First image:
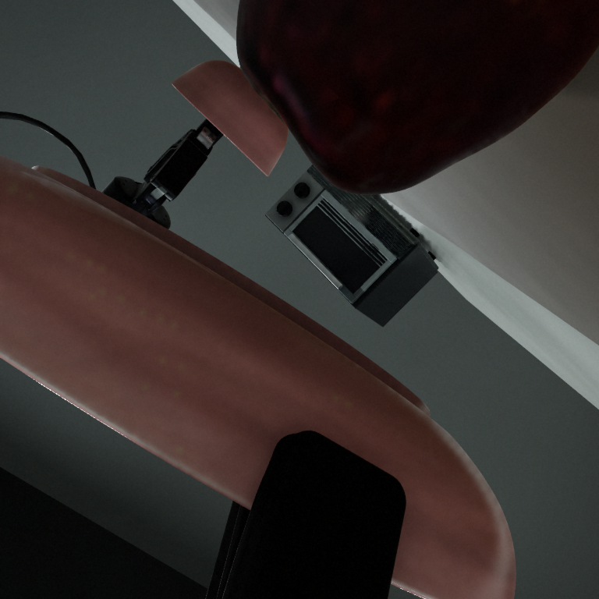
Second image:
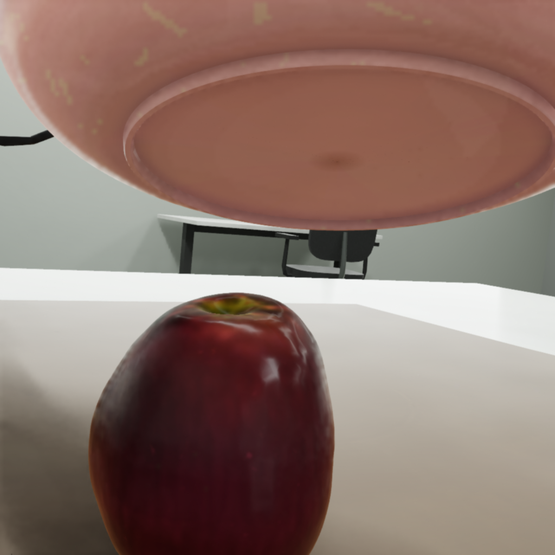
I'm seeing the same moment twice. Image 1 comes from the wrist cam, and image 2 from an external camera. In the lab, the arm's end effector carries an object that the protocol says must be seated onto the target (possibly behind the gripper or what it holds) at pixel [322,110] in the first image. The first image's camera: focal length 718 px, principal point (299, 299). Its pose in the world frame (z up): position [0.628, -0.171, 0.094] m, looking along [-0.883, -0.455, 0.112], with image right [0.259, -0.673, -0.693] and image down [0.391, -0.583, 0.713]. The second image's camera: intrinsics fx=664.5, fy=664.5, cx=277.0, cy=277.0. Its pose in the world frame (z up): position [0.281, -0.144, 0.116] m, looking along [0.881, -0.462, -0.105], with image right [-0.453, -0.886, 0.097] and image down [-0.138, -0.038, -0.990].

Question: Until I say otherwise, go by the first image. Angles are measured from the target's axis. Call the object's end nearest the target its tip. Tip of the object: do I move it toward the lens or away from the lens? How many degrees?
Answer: Toward the lens, 15°

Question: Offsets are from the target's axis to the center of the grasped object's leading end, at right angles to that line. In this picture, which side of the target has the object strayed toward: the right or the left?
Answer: It has strayed toward the right.

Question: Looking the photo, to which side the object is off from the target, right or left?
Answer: Right

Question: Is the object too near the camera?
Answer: No

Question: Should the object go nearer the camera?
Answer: Yes

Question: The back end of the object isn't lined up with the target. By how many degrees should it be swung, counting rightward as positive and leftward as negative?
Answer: -11°

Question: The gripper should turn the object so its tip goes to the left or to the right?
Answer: So the tip goes to the right.
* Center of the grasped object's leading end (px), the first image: (234, 297)
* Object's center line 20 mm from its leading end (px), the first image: (195, 359)
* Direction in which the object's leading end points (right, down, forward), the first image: [0.52, -0.84, 0.12]
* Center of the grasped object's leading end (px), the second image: (336, 173)
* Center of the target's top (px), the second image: (237, 335)
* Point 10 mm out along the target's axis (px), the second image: (240, 302)
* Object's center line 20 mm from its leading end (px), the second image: (337, 110)
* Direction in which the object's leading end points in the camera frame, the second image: [-0.03, 0.98, -0.21]
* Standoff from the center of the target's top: 51 mm
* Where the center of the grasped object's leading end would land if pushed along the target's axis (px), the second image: (318, 343)
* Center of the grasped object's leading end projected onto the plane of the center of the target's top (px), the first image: (364, 161)
